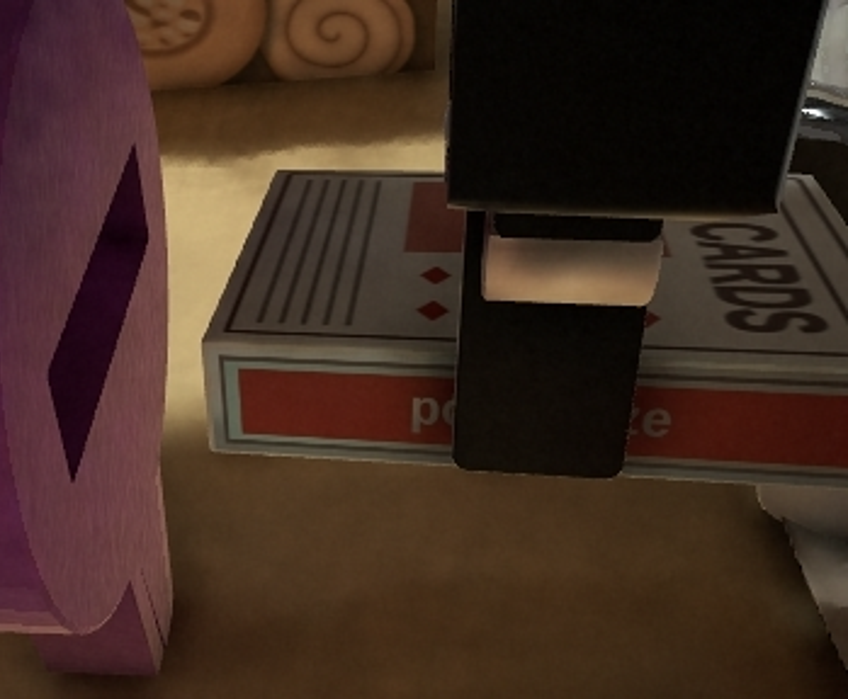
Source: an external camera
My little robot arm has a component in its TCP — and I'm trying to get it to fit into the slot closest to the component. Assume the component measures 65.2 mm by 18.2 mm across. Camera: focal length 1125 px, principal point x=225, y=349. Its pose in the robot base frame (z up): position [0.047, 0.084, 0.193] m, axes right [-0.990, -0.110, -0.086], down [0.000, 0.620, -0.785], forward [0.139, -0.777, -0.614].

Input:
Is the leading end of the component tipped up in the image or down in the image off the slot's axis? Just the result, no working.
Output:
Up

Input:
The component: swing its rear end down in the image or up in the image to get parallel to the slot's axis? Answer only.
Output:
Up

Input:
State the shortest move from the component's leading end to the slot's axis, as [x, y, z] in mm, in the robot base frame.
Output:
[0.0, -0.1, -0.2]

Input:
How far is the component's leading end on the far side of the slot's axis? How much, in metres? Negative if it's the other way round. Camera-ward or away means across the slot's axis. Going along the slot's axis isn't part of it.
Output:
-0.0002

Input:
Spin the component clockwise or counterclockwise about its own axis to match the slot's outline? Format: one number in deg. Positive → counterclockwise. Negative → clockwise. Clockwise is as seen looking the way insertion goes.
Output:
8

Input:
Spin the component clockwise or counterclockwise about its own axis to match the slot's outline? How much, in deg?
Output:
8° counterclockwise

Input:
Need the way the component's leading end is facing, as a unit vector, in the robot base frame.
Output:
[1.00, -0.07, -0.01]

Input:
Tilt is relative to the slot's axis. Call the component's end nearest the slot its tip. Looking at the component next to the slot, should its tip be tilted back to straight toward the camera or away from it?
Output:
Its tip should be tilted back toward the camera.

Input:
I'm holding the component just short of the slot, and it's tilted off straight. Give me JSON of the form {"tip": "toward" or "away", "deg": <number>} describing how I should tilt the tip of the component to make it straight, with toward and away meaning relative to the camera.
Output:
{"tip": "toward", "deg": 4}

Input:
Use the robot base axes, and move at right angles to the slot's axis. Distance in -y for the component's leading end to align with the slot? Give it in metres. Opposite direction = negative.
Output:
0.0001
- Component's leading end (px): x=246, y=292
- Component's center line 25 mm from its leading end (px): x=403, y=297
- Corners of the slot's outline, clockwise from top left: x=134, y=140, x=149, y=238, x=72, y=486, x=46, y=374

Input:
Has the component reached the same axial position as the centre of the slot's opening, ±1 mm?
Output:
No
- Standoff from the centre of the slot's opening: 0.0231 m
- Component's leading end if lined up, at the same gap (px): x=246, y=293
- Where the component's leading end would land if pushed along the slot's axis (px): x=106, y=293
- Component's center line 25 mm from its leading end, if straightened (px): x=404, y=291
